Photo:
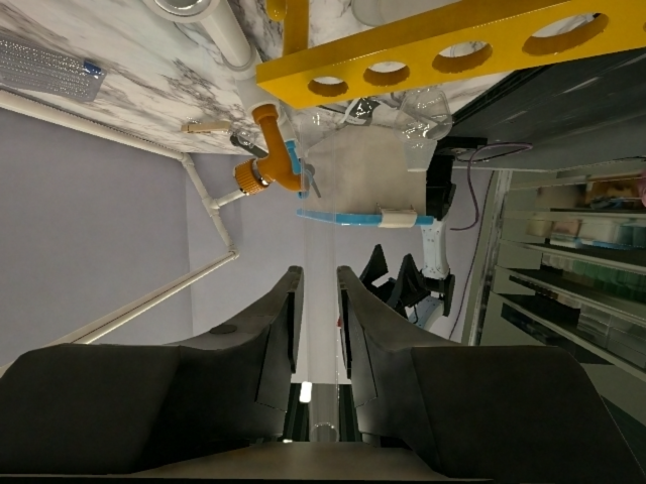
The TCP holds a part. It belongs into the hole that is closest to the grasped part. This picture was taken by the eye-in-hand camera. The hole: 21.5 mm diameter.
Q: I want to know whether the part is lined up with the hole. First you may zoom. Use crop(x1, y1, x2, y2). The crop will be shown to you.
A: crop(240, 60, 410, 230)
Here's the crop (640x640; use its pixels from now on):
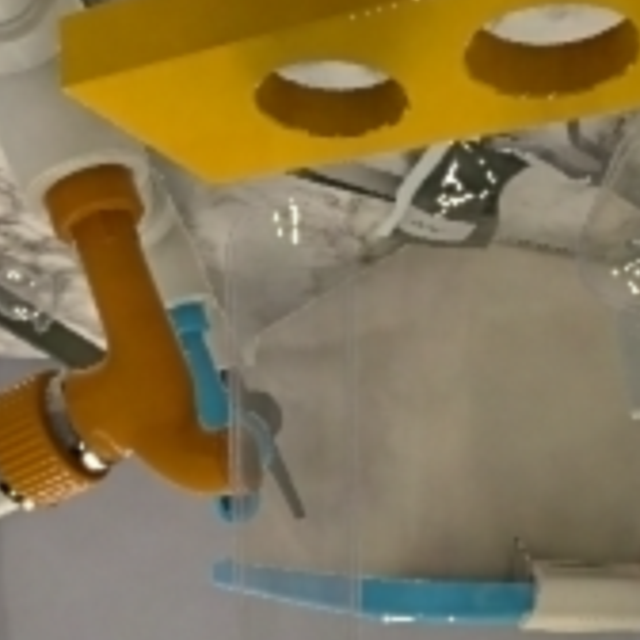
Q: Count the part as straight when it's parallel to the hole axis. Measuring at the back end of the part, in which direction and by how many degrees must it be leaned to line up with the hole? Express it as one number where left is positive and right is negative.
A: +4°
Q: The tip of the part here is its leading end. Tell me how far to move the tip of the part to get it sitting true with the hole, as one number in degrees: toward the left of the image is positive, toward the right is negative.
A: -4°
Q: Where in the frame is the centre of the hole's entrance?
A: (331, 102)
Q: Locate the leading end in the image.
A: (288, 197)
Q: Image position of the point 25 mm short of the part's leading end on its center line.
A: (292, 371)
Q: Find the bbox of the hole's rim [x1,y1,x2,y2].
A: [255, 62, 406, 136]
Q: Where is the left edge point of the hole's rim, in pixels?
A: (255, 98)
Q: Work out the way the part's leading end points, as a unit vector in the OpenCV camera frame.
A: [-0.02, -0.99, -0.11]
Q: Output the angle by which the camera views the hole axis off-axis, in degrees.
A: 66
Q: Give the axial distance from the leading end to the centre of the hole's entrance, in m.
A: 0.013
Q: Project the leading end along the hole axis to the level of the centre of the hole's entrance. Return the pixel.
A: (291, 102)
